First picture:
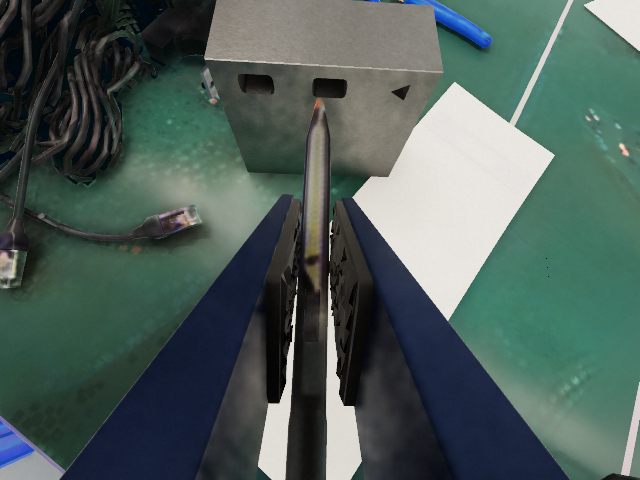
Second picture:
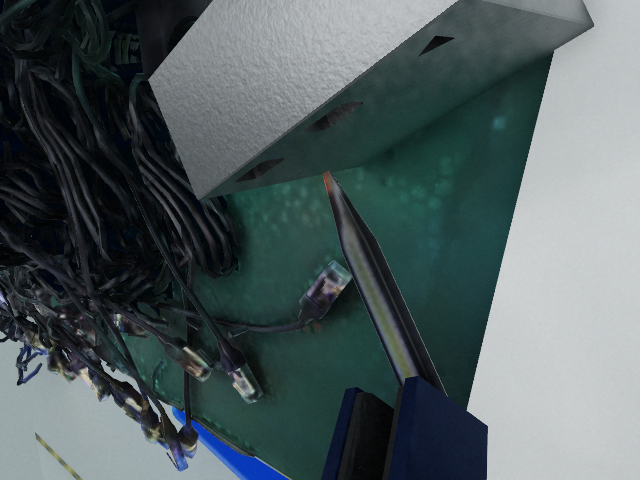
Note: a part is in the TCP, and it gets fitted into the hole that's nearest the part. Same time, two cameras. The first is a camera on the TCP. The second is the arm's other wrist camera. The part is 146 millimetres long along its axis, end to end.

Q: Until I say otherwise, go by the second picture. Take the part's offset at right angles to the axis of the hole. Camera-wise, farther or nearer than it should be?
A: Nearer

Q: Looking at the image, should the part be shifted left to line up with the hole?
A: No

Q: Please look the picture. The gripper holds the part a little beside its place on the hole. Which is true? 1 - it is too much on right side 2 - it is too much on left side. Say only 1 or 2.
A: 2

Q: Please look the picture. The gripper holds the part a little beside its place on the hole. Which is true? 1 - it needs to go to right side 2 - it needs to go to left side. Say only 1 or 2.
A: 1
